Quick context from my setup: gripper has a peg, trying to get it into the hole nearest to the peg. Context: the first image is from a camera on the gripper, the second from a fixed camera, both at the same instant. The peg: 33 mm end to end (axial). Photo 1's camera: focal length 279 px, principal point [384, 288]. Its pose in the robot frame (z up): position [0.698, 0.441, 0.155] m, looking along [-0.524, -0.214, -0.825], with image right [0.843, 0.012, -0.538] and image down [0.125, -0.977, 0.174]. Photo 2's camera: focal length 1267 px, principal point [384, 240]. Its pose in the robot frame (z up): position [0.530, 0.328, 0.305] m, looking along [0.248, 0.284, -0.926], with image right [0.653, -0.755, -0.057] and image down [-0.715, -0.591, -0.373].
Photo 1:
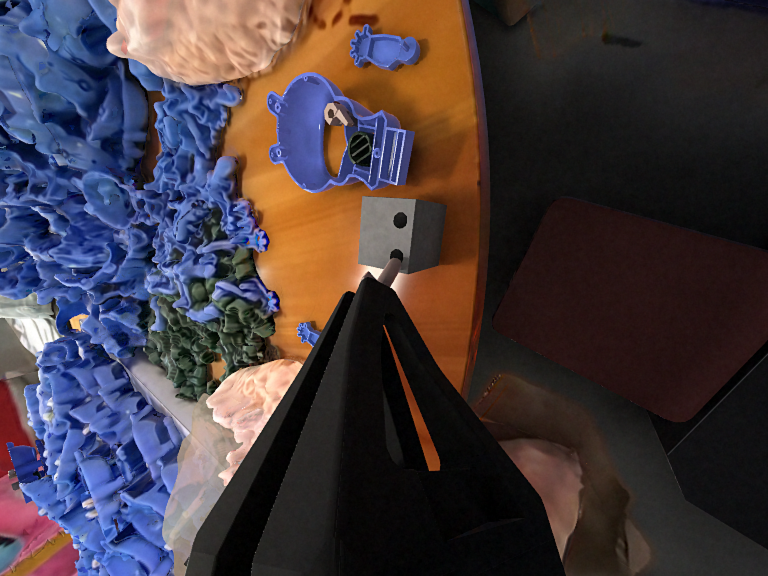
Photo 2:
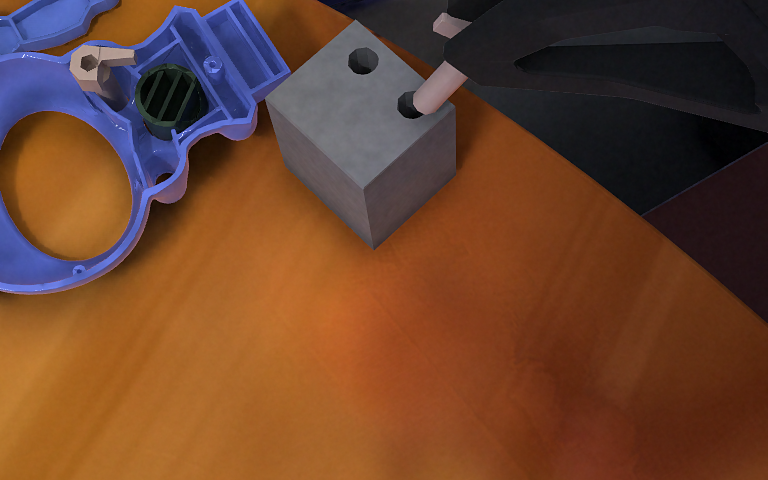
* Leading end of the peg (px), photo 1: [395, 263]
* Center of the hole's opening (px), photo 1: [396, 256]
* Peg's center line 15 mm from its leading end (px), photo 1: [385, 279]
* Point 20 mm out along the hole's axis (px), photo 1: [372, 260]
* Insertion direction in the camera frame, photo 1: [0.54, -0.17, 0.82]
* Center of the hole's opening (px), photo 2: [412, 104]
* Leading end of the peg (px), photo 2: [425, 101]
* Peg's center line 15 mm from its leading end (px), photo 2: [450, 75]
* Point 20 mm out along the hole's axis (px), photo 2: [409, 62]
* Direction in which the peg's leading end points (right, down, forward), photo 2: [-0.35, 0.30, 0.89]
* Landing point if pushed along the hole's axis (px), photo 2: [425, 108]
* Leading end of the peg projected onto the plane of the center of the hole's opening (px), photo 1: [398, 263]
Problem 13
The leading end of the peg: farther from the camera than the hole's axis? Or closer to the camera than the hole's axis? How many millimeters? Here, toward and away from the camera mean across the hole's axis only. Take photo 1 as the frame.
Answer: Closer, 1 mm
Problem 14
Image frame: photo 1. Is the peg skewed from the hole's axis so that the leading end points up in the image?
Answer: Yes
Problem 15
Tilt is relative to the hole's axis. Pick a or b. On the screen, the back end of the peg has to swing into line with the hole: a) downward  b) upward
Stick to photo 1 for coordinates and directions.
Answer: b
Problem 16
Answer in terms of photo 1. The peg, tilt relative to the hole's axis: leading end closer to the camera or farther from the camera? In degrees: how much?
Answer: Farther, 9 deg
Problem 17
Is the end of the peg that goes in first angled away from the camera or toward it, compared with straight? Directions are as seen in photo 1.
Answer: away
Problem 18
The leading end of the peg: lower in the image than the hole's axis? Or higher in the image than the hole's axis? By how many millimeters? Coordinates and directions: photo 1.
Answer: Lower, 3 mm
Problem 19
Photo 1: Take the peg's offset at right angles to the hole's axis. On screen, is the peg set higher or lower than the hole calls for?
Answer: lower
